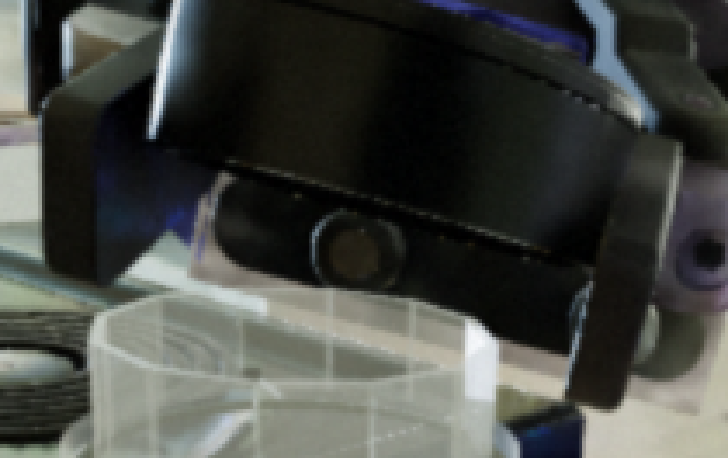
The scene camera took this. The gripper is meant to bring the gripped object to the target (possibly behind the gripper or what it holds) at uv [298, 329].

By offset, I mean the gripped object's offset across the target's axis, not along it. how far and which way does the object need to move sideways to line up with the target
9.7 mm left

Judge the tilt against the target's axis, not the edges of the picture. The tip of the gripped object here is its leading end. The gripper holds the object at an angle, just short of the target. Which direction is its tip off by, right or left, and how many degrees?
Left, 13 degrees

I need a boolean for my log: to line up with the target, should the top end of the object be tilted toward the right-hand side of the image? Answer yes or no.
no

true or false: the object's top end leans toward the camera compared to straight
false

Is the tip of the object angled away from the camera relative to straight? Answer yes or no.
no

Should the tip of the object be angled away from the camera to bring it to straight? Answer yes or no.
yes
